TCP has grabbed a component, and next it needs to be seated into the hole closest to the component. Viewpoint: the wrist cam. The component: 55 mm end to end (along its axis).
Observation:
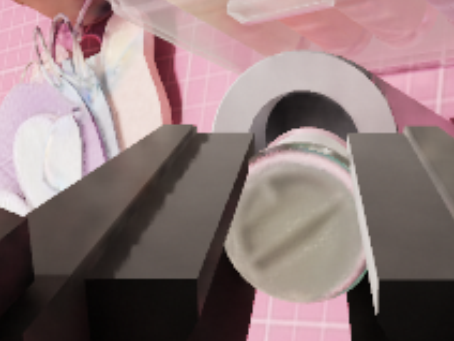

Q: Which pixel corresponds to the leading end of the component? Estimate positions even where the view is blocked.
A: (310,180)
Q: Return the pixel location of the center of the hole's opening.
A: (304,148)
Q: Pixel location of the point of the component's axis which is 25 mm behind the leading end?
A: (305,192)
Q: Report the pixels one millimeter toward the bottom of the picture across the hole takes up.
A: 5.3
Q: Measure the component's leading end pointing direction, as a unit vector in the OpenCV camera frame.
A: [0.01, -0.16, 0.99]
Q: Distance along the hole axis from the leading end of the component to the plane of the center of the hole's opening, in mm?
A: Can't tell exactly from nearly end-on: probably 0 to 11 mm. A side view would help.
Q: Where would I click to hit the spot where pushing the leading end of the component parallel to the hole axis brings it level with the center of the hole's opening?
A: (312,178)
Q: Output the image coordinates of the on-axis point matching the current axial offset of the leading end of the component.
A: (302,150)
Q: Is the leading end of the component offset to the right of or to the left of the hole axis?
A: Right
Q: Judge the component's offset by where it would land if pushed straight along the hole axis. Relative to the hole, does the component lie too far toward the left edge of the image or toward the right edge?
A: It lies too far toward the right edge.
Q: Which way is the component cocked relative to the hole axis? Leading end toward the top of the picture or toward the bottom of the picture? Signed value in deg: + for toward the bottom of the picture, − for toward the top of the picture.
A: 4
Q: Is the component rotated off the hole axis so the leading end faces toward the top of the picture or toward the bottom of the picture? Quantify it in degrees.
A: 4 deg down
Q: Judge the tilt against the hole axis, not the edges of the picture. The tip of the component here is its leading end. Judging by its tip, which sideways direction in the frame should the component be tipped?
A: Right
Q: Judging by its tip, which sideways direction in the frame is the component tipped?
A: Left
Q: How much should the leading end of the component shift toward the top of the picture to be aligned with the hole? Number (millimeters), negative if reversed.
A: 5.7
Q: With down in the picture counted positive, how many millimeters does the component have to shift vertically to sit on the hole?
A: -5.7 mm
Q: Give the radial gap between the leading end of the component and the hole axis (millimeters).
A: 5.9
